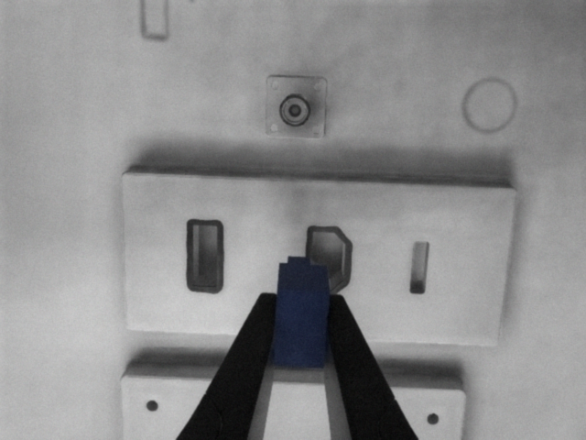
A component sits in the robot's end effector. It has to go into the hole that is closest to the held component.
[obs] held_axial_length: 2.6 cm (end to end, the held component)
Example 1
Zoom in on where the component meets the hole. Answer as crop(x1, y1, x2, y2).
crop(230, 210, 380, 360)
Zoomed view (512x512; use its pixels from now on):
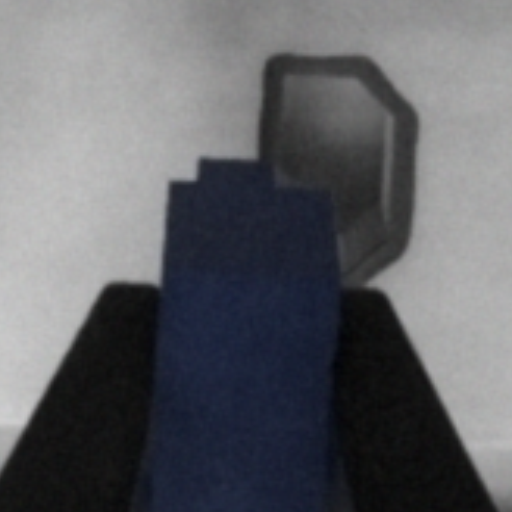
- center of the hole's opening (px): x=335, y=178
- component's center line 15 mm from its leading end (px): x=242, y=334
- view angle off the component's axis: 25 degrees
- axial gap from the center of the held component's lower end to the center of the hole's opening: 13.2 mm
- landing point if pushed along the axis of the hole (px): x=243, y=200
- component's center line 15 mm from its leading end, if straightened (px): x=240, y=319

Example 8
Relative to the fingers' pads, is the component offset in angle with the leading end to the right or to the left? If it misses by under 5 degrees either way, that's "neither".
neither

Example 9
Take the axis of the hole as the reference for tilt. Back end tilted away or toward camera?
away

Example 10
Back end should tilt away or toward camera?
toward

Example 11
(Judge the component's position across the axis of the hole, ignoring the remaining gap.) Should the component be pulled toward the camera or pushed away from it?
pulled
